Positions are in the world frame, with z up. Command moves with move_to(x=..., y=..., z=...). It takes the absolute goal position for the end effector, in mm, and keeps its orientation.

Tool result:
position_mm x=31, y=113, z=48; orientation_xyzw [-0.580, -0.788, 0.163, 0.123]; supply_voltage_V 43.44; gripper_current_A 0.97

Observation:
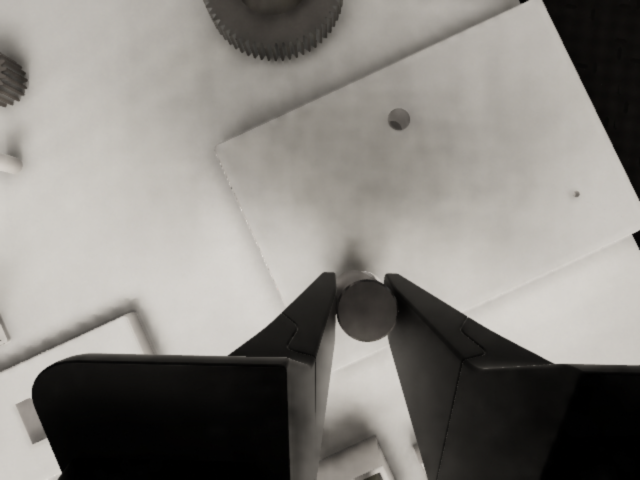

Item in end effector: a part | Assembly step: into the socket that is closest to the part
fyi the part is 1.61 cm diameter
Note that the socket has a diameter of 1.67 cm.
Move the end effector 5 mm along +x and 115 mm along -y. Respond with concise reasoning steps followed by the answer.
Now at x=31, y=113, z=48
Move by x=5, y=-115, z=0
x: 31 + 5 = 36
y: 113 - 115 = -2
z: 48 + 0 = 48
=> move_to(x=36, y=-2, z=48)
